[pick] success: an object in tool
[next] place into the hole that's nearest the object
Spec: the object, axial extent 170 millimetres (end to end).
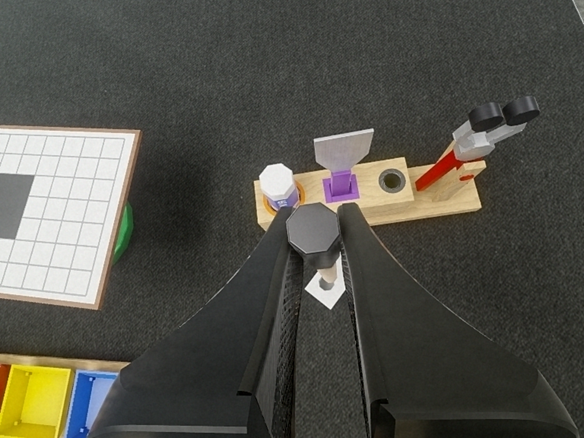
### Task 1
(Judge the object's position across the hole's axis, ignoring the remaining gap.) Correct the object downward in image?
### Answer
Yes

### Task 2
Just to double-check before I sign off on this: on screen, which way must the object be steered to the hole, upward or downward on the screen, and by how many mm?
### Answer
Downward, 3.5 mm

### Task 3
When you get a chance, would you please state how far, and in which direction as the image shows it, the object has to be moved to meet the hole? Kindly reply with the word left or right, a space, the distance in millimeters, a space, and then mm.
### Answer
left 3.4 mm
